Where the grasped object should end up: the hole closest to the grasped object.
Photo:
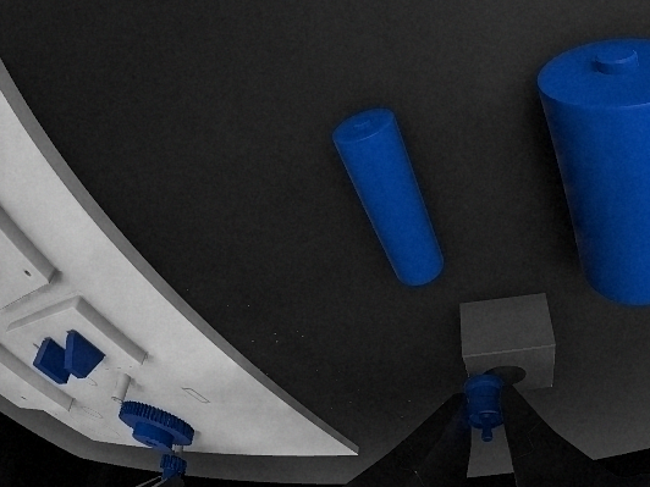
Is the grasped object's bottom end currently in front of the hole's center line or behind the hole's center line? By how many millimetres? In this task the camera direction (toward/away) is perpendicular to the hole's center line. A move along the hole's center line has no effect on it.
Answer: In front, 2 mm

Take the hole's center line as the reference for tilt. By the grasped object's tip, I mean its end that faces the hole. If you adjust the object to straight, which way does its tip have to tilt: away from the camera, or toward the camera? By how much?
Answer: Toward the camera, 8 degrees

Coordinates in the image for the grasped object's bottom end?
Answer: (484,384)

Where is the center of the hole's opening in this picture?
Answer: (503,376)

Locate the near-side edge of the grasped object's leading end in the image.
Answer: (482,373)

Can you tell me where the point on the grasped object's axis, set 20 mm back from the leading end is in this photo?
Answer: (487,433)

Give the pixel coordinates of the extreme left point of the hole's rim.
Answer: (481,378)

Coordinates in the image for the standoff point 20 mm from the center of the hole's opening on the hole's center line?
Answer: (508,426)

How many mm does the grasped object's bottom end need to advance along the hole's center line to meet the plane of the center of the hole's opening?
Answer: 4 mm

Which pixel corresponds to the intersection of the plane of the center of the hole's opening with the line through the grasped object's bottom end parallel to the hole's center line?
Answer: (483,376)

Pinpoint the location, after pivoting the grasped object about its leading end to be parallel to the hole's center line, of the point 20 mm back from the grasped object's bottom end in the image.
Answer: (487,436)
